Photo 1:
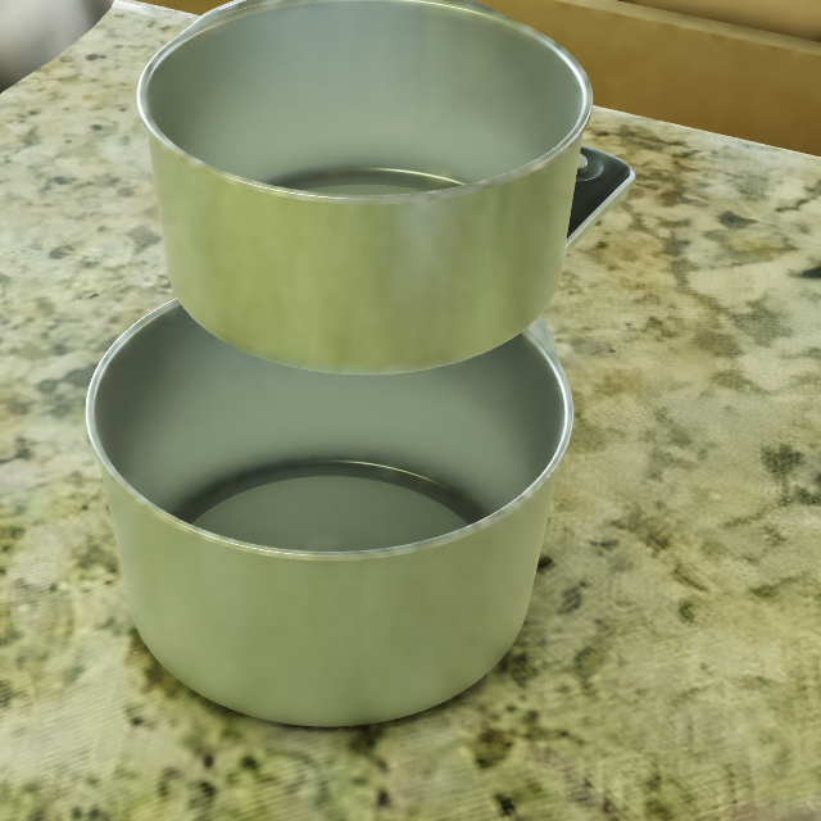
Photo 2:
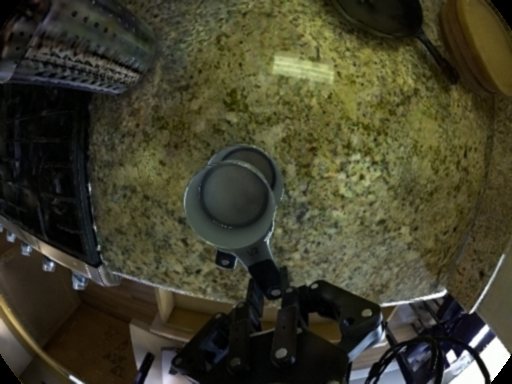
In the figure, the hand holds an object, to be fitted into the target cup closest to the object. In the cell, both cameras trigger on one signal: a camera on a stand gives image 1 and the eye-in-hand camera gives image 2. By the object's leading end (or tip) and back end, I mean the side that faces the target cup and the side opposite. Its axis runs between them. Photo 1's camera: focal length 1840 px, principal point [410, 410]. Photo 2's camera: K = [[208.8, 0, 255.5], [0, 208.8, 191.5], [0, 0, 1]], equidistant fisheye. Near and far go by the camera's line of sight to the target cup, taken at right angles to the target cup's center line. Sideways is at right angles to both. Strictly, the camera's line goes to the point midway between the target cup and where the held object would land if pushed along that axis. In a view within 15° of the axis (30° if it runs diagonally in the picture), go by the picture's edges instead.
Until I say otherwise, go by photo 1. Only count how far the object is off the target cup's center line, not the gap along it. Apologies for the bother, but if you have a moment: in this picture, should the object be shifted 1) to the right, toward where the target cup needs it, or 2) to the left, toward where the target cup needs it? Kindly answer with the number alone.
2
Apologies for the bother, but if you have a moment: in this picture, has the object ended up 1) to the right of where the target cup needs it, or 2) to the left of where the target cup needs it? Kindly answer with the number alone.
1
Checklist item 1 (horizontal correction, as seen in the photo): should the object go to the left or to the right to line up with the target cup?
Left
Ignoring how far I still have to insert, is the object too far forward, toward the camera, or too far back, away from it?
It's too far back.
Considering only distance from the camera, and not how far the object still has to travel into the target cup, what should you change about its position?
Move it closer to the camera
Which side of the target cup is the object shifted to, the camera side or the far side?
The far side, 1 mm.
